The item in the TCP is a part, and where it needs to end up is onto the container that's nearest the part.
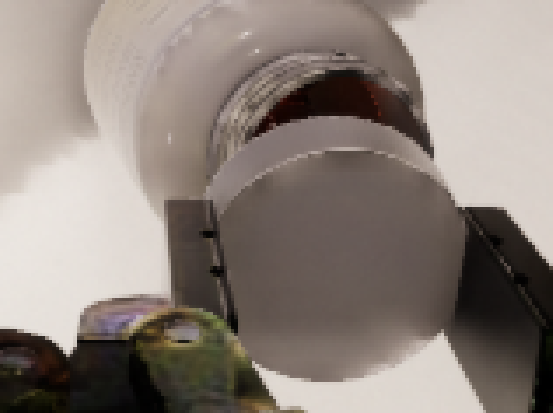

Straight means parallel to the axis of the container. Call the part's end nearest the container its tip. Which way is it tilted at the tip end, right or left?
right
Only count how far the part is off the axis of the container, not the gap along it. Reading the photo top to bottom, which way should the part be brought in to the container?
Toward the top
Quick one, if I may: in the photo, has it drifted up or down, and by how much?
Down, 6.2 mm
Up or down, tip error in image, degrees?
Up 10°
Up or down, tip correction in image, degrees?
Down 10°
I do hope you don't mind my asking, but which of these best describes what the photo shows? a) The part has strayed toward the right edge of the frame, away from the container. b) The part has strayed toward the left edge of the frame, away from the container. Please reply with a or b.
b
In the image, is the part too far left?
Yes
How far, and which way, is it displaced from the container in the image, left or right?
5.5 mm left
